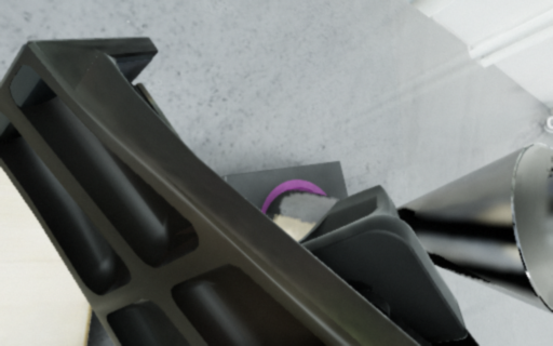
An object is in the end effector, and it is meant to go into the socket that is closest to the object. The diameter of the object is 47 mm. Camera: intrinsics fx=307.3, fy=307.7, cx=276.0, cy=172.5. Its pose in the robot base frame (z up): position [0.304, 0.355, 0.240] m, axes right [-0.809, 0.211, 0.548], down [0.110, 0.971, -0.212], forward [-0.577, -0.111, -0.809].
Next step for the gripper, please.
Swing the object's rear end 3° up in the image and 5° away from the camera, pivoting on its leading end. Shift the object 7.2 mm away from the camera. Then guide it straight in.

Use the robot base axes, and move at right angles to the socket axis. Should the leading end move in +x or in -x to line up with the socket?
-x

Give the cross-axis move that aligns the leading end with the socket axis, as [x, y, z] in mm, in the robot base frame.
[-7.1, 1.2, 0.0]

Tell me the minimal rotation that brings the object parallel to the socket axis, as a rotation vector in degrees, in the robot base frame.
[2, -5, 0]

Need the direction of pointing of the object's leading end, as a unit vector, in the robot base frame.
[-0.09, -0.03, -1.00]

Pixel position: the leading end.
(299, 230)

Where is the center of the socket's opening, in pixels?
(303, 230)

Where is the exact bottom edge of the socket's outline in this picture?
(308, 276)

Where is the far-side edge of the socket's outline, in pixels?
(335, 227)

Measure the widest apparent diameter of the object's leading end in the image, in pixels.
86

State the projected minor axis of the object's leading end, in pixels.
71

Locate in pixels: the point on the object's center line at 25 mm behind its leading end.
(327, 230)

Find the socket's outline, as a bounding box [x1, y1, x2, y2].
[265, 187, 335, 277]

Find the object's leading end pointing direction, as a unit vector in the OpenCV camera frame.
[-0.48, 0.17, 0.86]

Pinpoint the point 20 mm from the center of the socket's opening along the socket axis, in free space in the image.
(326, 228)

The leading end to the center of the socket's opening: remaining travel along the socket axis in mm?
6.0 mm

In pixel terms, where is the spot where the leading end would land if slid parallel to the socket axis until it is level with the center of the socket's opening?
(293, 231)
